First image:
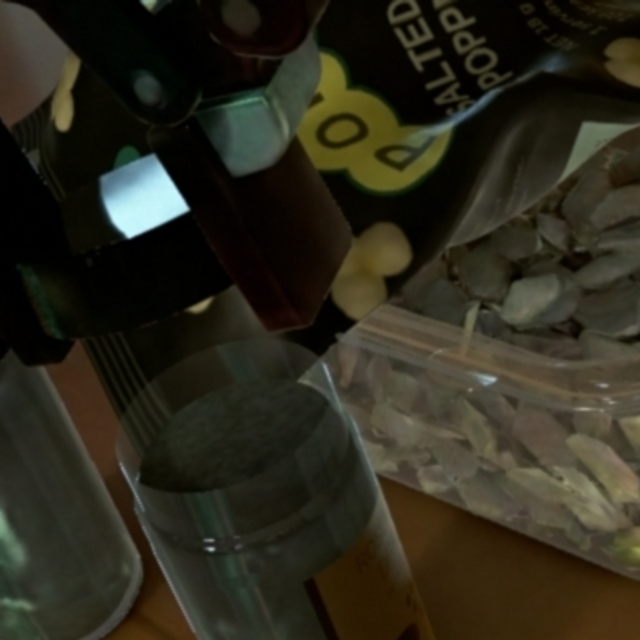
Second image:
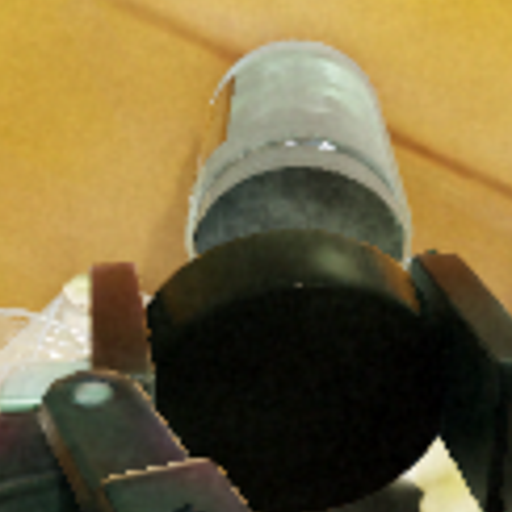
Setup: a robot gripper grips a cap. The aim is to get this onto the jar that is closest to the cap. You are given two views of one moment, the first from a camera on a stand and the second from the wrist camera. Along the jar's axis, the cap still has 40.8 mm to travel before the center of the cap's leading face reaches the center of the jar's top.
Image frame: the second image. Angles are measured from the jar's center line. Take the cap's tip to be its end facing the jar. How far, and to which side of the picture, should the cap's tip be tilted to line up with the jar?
9° to the right

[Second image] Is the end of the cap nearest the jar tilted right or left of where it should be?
left

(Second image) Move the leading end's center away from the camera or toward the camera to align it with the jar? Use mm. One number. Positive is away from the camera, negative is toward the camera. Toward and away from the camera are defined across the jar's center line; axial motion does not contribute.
+2.0

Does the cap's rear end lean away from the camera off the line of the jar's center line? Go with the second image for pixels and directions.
yes
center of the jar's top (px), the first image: (236, 447)
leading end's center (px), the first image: (169, 269)
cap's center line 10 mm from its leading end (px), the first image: (144, 212)
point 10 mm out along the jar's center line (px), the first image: (218, 405)
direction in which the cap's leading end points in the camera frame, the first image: [0.37, 0.82, 0.43]
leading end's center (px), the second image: (280, 349)
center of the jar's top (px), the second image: (298, 250)
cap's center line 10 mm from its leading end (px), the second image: (291, 395)
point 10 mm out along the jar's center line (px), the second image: (299, 273)
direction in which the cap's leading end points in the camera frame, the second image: [-0.03, -0.52, 0.85]
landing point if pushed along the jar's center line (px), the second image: (281, 240)
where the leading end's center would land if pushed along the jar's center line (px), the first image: (248, 455)

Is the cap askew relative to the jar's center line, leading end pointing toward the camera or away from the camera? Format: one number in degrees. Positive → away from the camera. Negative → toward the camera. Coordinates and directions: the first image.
-15

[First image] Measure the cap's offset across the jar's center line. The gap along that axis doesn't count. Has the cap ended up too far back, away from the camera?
No
